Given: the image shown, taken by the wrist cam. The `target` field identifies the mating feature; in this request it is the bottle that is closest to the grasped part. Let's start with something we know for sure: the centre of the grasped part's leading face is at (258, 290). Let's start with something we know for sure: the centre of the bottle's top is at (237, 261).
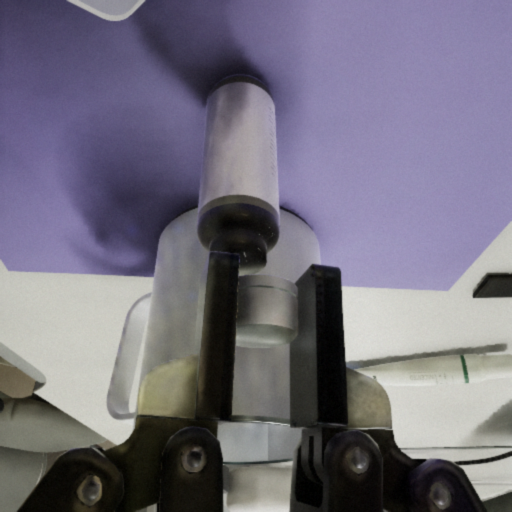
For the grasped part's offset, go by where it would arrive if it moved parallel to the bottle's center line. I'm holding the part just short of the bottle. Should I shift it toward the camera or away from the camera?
I should shift it toward the camera.
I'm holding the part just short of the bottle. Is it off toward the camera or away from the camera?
It's off away from the camera.
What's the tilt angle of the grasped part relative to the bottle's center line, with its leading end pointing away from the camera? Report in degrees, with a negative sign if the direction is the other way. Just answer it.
-6
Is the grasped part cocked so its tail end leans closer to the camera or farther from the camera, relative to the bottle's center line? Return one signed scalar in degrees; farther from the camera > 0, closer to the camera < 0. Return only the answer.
6
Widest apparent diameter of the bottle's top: 58 px
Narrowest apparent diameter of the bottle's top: 32 px
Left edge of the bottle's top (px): (208, 261)
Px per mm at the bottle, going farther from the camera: 2.0
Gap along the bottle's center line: 7.1 mm
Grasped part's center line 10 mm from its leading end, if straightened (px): (259, 323)
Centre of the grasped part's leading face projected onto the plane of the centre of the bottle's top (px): (258, 268)
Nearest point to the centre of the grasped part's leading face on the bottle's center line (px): (237, 284)
